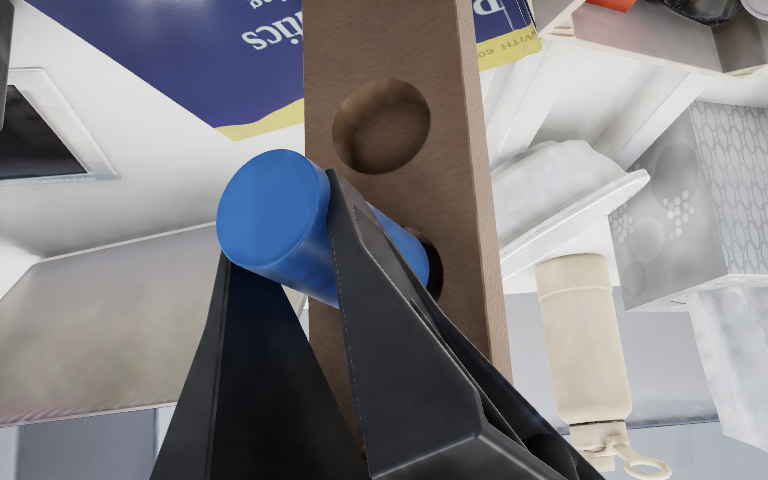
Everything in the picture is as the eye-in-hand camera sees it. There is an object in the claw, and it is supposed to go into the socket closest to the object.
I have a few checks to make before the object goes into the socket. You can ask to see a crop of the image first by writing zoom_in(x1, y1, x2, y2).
zoom_in(190, 80, 490, 380)
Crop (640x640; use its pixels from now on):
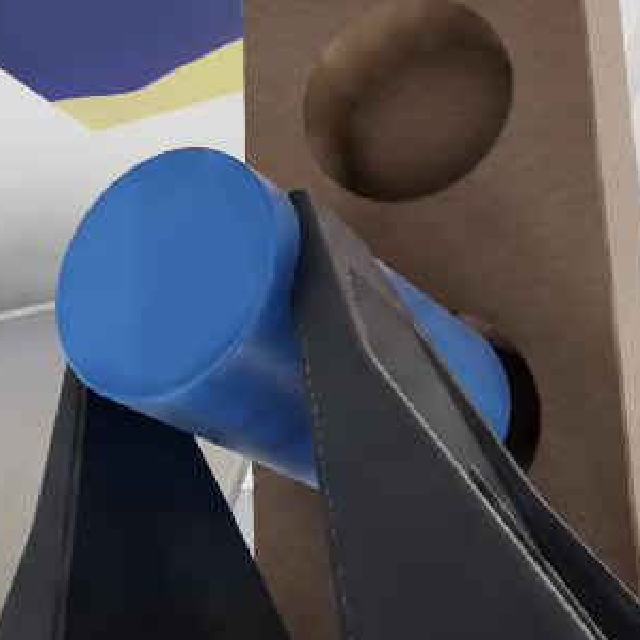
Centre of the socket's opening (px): (424, 424)
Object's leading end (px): (416, 417)
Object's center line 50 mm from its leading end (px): (211, 300)
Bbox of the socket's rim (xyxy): [314, 310, 539, 542]
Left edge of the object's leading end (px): (327, 429)
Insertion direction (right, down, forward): [0.32, 0.27, 0.91]
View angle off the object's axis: 32.3 degrees
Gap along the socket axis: 3.3 mm
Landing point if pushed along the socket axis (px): (423, 422)
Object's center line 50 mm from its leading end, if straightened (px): (272, 315)

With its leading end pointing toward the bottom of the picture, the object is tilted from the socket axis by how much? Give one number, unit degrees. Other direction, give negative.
+3.3

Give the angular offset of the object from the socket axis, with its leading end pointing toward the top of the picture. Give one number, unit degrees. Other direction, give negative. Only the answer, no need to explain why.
-3.3

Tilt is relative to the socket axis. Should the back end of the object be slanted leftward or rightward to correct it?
It should be slanted rightward.

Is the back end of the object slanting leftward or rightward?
It slants leftward.
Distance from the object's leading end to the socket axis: 0.3 mm
